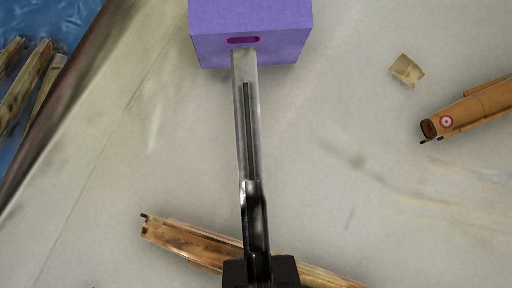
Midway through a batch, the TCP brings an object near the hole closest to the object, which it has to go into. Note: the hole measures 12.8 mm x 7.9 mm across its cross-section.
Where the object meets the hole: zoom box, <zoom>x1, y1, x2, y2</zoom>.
<zoom>160, 0, 300, 140</zoom>
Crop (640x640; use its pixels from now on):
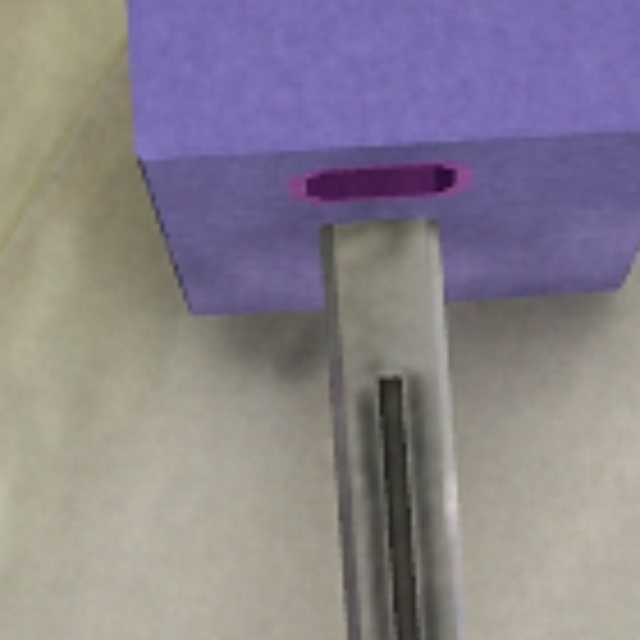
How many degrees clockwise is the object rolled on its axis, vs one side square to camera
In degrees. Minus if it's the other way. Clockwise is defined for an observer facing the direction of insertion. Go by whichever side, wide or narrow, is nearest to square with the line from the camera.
+2
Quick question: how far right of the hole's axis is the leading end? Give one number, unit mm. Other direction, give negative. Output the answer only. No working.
-0.5
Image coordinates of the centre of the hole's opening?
[381, 182]
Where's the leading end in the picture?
[378, 227]
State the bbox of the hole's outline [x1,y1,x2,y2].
[305, 165, 457, 199]
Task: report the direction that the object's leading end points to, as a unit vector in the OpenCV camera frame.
[-0.07, -1.00, 0.03]
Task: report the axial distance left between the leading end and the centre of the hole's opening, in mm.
4.4
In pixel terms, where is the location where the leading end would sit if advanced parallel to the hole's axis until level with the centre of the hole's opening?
[374, 176]
